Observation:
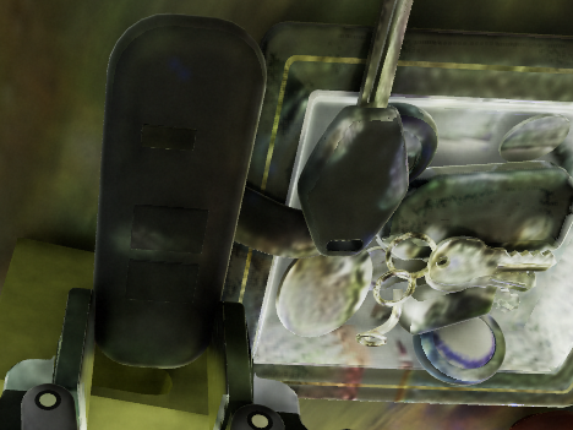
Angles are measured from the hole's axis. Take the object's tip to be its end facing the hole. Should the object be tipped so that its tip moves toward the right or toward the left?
Its tip should move toward the left.

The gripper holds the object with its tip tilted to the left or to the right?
The tip is tilted to the right.

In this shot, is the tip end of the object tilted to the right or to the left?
It's tilted to the right.

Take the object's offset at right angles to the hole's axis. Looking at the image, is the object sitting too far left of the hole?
No

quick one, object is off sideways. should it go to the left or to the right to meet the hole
to the left
